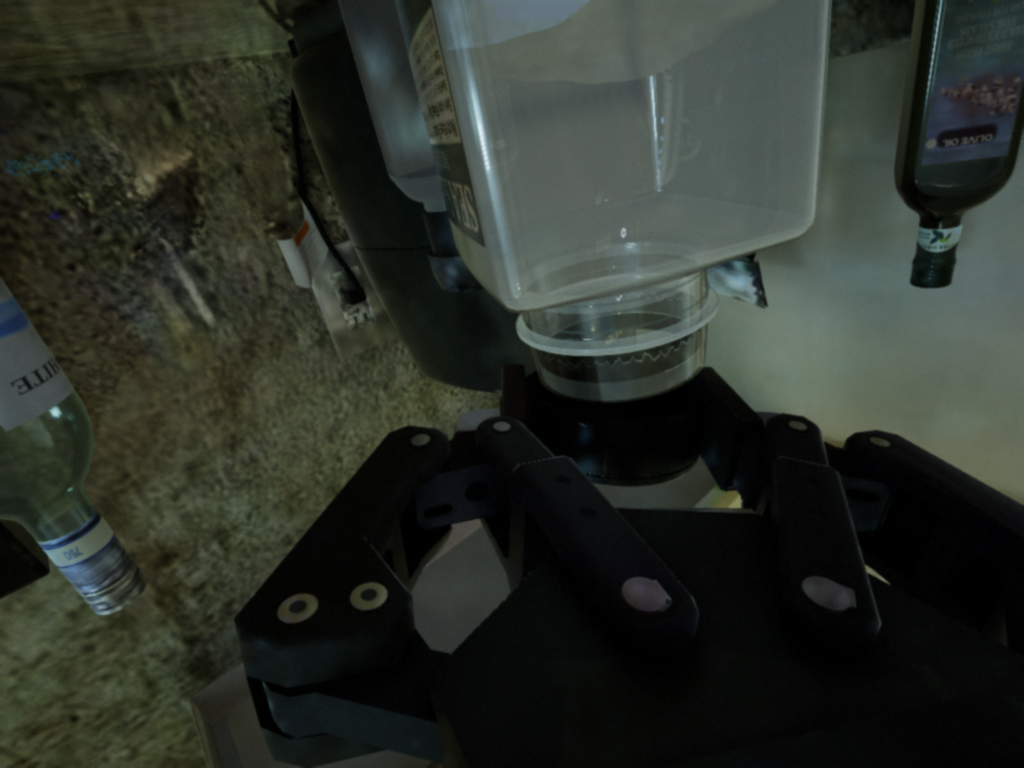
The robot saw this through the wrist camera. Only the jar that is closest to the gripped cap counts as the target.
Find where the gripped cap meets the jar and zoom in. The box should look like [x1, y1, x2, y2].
[470, 140, 860, 530]
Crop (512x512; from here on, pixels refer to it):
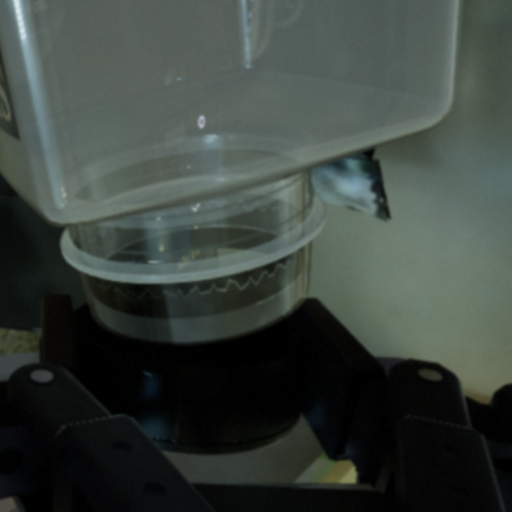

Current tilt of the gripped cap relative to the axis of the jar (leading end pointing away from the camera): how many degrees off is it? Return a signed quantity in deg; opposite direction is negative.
10.3

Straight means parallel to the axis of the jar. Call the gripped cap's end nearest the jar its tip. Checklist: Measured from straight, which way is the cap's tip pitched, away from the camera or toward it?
The tip is pitched 10.3° away from the camera.

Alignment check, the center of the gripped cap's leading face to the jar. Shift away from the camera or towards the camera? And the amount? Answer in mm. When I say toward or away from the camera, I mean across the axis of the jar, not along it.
1 mm away

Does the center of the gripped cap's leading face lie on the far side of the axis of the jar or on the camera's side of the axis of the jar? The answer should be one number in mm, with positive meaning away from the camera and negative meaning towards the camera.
-1

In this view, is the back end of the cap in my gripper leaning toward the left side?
Yes

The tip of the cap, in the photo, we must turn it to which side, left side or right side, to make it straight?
left

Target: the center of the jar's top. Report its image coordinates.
(195, 289)

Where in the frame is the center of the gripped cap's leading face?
(186, 323)

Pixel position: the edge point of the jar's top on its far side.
(189, 248)

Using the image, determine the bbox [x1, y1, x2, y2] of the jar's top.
[89, 245, 309, 345]

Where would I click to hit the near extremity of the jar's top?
(203, 344)

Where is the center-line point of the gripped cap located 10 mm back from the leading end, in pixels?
(183, 364)

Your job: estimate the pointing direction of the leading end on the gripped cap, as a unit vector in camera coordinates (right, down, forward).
[0.02, -0.95, -0.32]

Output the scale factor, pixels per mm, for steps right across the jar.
4.5

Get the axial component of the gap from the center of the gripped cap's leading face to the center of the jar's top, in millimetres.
8

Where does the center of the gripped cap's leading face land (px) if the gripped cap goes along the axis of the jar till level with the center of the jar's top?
(183, 292)
